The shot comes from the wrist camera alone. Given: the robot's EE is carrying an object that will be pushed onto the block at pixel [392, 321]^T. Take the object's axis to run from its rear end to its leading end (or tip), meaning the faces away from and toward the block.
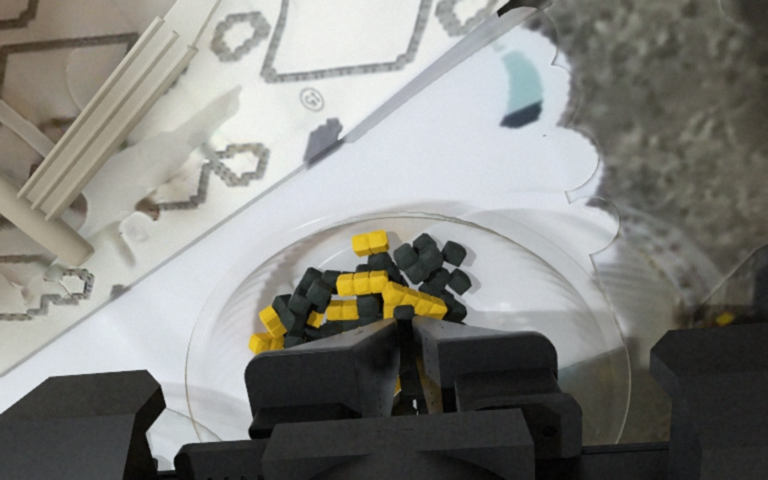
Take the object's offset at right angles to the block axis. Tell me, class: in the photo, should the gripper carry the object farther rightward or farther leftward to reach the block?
It should carry it farther leftward.

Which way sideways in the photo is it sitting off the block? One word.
right

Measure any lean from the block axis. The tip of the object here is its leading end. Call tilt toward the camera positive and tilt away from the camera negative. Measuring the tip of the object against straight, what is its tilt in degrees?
-9.7°

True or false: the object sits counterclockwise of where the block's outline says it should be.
True.

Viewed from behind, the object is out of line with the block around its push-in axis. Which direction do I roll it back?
Clockwise

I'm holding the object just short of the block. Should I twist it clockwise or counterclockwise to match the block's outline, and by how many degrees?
Clockwise, 6.2 degrees.
